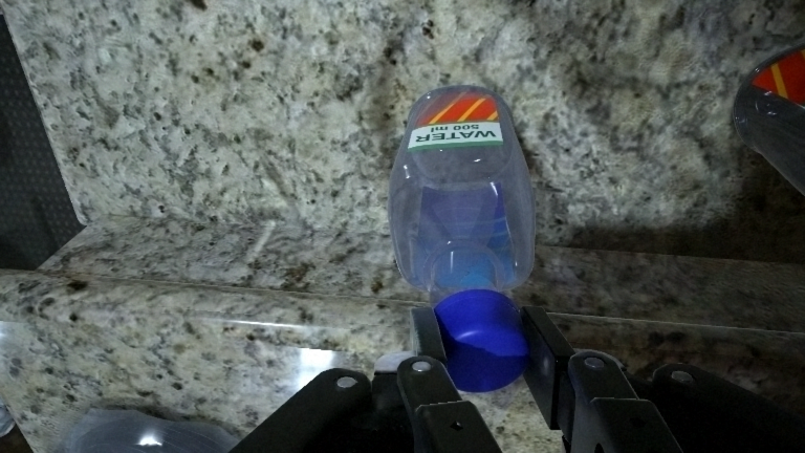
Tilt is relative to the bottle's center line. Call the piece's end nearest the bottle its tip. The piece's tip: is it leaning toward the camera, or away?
toward
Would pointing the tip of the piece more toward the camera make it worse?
Yes
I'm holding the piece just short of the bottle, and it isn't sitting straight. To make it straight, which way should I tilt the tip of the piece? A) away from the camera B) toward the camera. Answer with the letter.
A
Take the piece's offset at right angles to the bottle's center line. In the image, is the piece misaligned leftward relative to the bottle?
No
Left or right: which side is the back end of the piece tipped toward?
Right
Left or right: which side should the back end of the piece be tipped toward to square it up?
Left
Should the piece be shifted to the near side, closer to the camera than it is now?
No
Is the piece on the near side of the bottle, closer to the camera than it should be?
Yes
